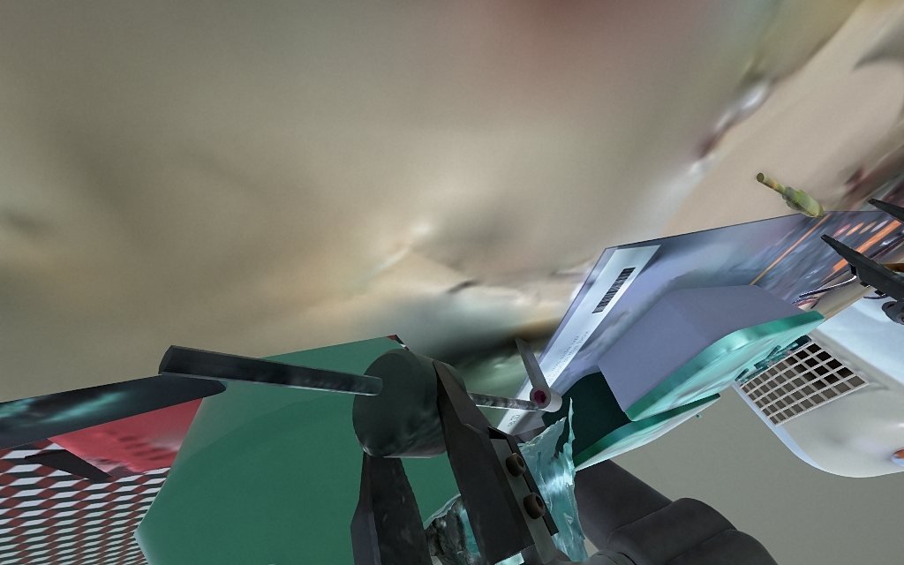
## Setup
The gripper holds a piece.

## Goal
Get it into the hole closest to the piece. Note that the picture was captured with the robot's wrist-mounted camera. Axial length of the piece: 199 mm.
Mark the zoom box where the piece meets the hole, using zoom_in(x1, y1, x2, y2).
zoom_in(470, 360, 570, 460)
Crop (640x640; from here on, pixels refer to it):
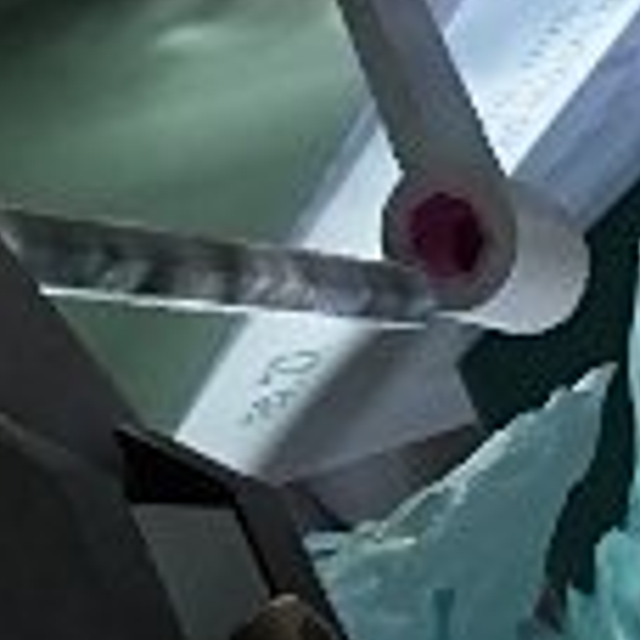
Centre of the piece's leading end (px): (408, 298)
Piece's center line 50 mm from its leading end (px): (162, 231)
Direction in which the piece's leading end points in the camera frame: [0.61, 0.38, 0.69]
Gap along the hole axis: 12.2 mm
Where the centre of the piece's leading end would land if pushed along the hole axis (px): (453, 309)
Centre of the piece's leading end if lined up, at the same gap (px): (402, 220)
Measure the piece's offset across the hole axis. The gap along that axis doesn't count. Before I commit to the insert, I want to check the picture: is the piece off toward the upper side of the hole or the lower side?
It's off toward the lower side in the picture.
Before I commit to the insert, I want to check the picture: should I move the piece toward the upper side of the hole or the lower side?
Move it toward the upper side in the picture.
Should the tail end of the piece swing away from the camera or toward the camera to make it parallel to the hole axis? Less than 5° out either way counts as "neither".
neither
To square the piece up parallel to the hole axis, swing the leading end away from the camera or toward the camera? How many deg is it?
Away, 1.8°
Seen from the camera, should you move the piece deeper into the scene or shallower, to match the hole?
Deeper
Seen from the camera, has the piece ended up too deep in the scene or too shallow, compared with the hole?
Too shallow
